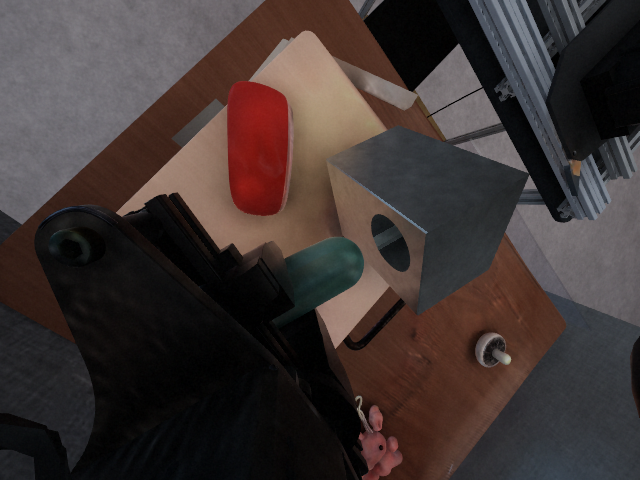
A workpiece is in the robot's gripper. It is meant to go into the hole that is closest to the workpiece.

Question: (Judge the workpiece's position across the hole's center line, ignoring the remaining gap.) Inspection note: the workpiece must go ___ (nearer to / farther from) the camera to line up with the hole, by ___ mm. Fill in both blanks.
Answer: Nearer to, 2 mm

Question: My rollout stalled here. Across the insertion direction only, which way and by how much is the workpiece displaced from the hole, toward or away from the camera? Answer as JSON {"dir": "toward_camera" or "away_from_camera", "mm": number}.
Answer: {"dir": "away_from_camera", "mm": 2}

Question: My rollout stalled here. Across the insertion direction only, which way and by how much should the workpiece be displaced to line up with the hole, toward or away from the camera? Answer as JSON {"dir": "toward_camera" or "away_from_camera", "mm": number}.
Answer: {"dir": "toward_camera", "mm": 2}

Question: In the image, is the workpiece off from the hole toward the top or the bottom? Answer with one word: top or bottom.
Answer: top

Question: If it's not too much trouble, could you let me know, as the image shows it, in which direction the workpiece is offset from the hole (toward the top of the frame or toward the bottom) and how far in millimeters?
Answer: Toward the top of the frame, 3 mm

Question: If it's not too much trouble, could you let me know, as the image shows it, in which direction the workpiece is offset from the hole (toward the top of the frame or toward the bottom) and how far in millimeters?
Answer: Toward the top of the frame, 3 mm

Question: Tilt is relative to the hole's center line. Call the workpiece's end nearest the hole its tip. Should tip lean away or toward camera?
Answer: away

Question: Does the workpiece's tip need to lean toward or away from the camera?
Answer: It needs to lean away from the camera.

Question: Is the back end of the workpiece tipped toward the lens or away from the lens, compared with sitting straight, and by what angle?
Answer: Away from the lens, 13°
